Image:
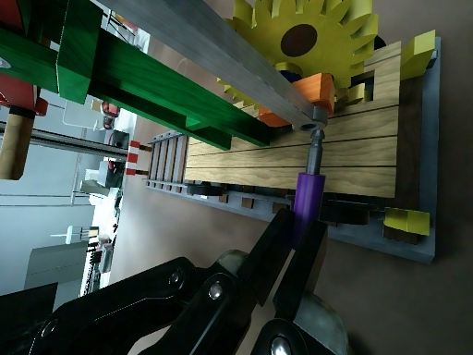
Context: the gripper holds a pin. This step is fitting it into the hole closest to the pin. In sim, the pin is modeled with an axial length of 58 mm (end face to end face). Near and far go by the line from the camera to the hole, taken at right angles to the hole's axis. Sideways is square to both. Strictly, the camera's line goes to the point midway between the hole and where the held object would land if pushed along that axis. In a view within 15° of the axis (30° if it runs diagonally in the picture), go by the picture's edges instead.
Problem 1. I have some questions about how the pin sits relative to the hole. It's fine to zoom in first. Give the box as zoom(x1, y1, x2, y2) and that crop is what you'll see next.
zoom(280, 100, 380, 200)
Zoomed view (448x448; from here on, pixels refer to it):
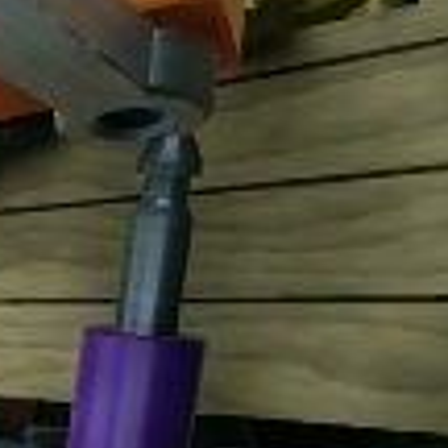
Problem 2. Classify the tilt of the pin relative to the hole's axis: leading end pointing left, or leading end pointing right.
Right
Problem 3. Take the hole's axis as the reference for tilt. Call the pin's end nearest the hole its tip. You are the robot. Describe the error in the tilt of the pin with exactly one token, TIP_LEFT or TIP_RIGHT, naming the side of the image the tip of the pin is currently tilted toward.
TIP_RIGHT
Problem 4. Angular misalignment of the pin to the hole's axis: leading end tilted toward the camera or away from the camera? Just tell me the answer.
Toward
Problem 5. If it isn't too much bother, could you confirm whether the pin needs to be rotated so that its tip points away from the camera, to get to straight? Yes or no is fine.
Yes
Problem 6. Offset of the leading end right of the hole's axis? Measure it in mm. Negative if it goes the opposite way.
4.0
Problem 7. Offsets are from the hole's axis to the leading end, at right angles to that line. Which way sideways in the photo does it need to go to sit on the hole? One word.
left
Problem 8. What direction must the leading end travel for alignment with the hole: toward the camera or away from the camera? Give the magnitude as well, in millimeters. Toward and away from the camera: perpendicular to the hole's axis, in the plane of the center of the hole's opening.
Away, 0.9 mm
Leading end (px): (172, 138)
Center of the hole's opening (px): (130, 124)
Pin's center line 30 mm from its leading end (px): (130, 426)
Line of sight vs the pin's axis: 81°
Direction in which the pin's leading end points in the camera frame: [0.06, -0.98, -0.16]
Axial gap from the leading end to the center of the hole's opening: 2.1 mm
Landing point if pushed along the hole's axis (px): (174, 117)
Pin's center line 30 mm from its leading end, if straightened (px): (152, 437)
